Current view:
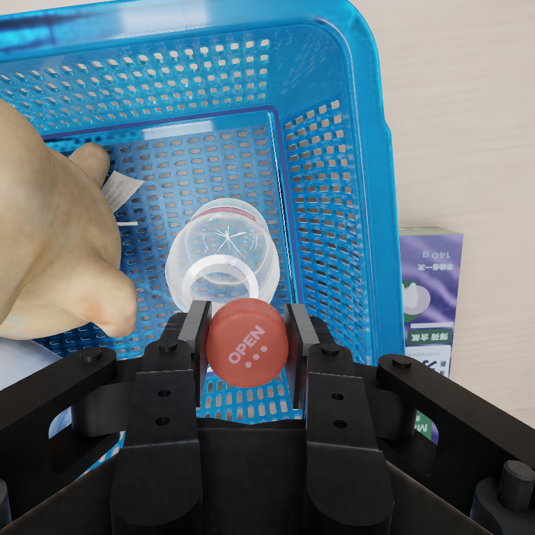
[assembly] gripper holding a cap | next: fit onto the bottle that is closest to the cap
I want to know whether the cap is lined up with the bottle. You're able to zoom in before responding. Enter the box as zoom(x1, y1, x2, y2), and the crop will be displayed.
zoom(150, 190, 360, 400)
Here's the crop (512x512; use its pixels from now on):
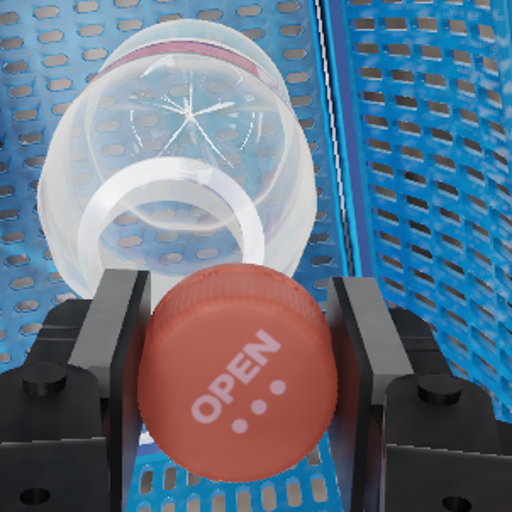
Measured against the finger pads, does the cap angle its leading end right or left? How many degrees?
0°
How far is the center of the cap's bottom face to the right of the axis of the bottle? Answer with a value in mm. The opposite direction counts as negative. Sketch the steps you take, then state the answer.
Leading end at [237, 353], bottle at [171, 250]
Gap along the axis ≈ 22.3 mm
Pushed straight on, it lands at [235, 303]
Its miss has a component of 66.2 px right
Scale that way ≈ 5.82 px/mm
Offset = 66.2 / 5.82 = 11.4 mm
Answer: +11.4
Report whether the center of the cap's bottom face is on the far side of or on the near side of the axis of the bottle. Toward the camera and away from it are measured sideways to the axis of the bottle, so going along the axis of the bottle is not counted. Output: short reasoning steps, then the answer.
Leading end at [237, 353], bottle at [171, 250]
Gap along the axis ≈ 22.3 mm
Pushed straight on, it lands at [235, 303]
Its miss has a component of 51.2 px to the far side
Scale that way ≈ 5.55 px/mm
Offset = 51.2 / 5.55 = 9.2 mm
Answer: Far side
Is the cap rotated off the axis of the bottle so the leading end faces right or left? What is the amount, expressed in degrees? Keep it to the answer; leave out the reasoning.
1° right
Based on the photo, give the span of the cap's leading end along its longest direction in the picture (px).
190
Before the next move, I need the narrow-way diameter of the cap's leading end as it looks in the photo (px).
178
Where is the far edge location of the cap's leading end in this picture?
[233, 441]
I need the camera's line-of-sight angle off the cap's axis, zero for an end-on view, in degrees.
22
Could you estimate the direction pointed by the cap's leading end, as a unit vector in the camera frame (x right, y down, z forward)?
[-0.05, -0.21, 0.98]
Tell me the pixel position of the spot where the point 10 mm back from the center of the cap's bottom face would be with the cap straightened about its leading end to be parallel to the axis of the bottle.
[239, 380]
